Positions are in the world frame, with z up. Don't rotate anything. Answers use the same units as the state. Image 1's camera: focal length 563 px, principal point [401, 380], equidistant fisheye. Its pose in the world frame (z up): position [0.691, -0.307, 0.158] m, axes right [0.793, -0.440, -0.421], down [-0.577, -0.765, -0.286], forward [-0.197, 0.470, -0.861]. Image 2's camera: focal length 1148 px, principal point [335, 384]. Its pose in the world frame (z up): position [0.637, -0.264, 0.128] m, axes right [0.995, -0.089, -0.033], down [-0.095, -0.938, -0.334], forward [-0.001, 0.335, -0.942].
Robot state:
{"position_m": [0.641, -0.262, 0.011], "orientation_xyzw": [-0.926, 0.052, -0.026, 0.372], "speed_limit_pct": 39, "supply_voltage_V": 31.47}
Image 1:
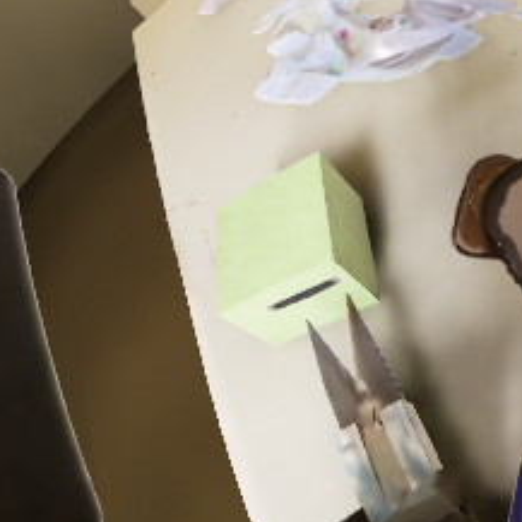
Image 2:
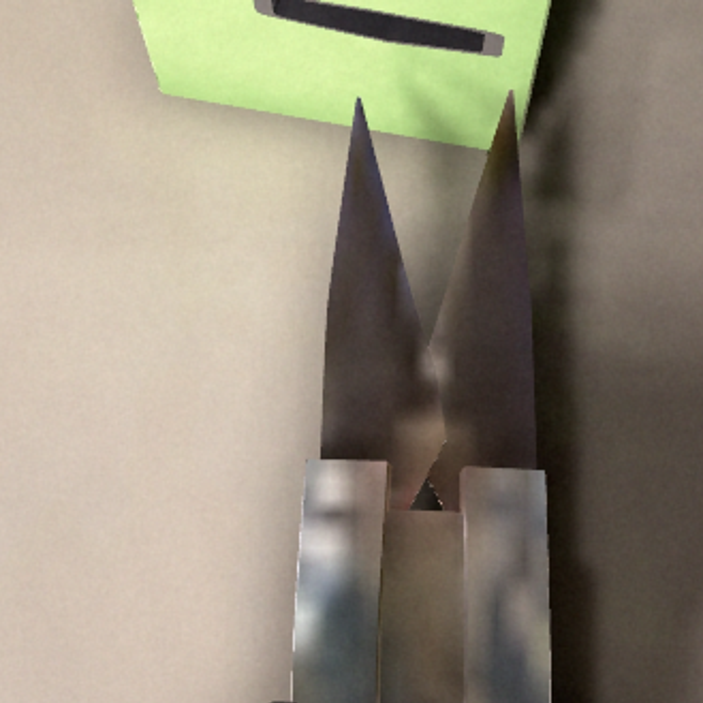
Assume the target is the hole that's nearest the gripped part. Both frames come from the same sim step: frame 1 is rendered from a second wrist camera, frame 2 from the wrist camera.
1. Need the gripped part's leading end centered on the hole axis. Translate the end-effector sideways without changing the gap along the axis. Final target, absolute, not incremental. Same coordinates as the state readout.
[0.634, -0.260, 0.011]
